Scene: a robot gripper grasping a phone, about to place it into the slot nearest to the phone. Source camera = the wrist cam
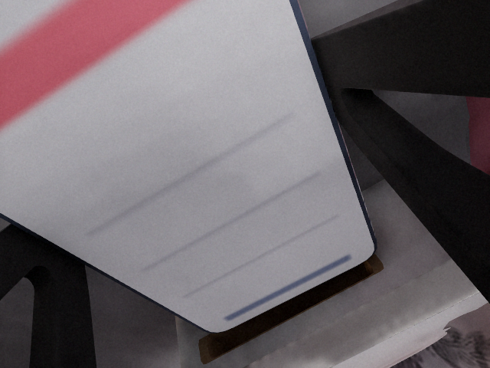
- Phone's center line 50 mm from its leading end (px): (232, 222)
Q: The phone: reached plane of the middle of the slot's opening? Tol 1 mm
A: No
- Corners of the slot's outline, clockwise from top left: (206, 337), (361, 252), (375, 272), (210, 360)
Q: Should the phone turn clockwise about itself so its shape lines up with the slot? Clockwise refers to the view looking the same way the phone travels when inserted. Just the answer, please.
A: No
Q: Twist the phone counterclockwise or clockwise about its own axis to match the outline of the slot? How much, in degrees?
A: Counterclockwise, 2 degrees
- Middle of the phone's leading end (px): (291, 289)
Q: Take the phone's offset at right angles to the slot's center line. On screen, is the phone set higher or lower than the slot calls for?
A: higher
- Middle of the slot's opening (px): (285, 306)
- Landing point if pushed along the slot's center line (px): (295, 293)
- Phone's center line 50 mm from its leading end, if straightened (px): (234, 225)
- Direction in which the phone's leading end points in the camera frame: [0.45, 0.62, 0.64]
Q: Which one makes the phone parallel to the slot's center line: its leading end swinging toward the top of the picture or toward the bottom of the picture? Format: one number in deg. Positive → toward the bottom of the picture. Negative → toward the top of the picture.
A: -1
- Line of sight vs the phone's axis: 29 degrees
